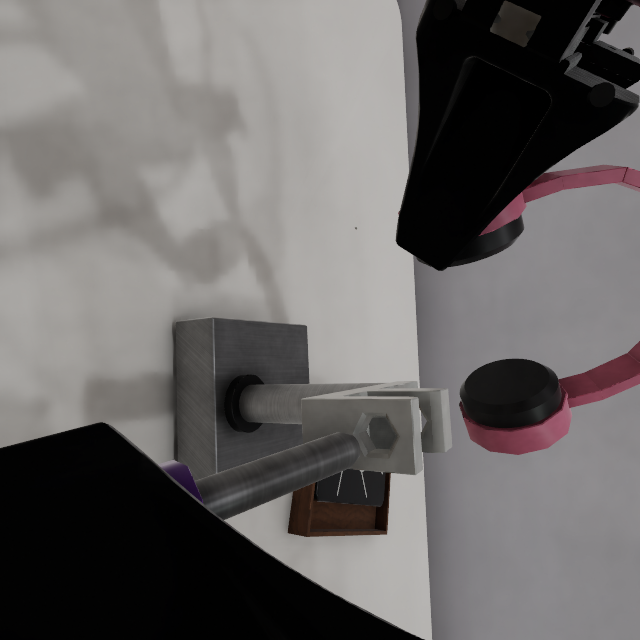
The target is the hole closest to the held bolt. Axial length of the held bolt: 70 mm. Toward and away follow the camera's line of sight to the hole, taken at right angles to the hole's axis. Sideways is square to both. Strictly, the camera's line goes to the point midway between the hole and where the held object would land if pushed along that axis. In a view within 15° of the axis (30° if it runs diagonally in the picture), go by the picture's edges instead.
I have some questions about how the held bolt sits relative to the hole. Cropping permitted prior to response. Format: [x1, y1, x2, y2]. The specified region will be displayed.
[230, 320, 420, 510]
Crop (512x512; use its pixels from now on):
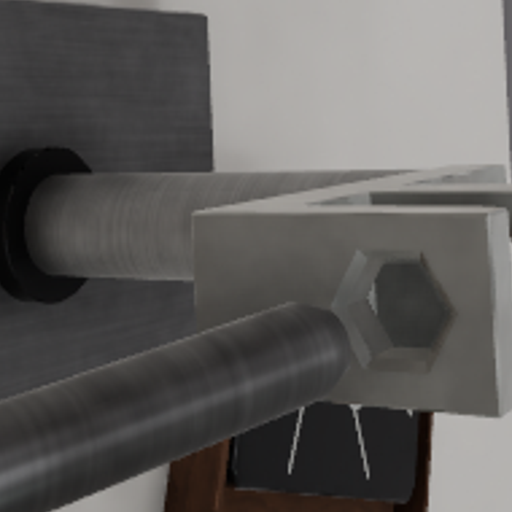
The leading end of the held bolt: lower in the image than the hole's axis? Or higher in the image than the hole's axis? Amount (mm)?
0 mm
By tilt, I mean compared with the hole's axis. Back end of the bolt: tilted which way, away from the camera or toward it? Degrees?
Away from the camera, 23°
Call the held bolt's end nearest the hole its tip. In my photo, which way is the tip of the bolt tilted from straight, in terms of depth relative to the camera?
Toward the camera
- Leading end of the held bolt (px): (329, 341)
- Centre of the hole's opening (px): (391, 310)
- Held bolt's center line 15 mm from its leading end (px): (182, 396)
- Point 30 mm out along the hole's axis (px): (224, 381)
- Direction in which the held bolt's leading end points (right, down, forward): [0.79, -0.10, 0.61]
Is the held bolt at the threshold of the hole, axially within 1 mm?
No
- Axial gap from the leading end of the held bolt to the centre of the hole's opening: 14 mm
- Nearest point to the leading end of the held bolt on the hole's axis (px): (327, 337)
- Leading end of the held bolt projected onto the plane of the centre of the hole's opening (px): (394, 313)
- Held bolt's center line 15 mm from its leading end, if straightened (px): (237, 381)
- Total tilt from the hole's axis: 24°
